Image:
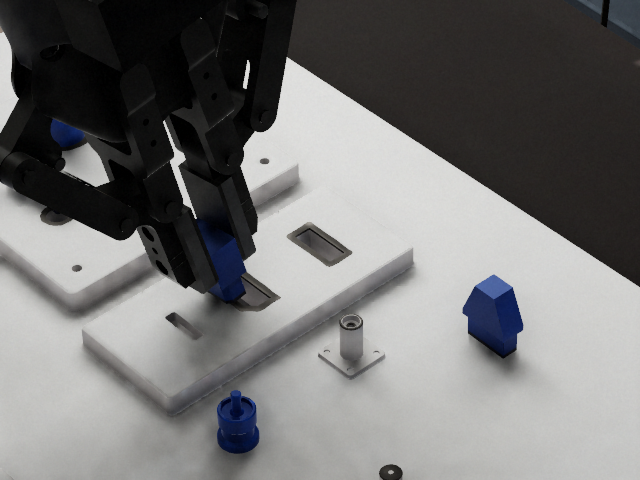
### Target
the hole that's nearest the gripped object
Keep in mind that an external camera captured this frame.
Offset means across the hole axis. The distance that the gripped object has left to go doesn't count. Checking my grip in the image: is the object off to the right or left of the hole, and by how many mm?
Left, 6.9 mm
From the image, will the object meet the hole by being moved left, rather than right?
No
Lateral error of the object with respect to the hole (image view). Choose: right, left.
Left
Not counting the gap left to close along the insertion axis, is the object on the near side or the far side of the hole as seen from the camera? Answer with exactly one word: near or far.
near
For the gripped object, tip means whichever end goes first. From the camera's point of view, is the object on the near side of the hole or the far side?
The near side.
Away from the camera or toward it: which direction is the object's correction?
Away from the camera.
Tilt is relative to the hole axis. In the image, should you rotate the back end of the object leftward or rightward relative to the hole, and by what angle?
Rightward, 13°
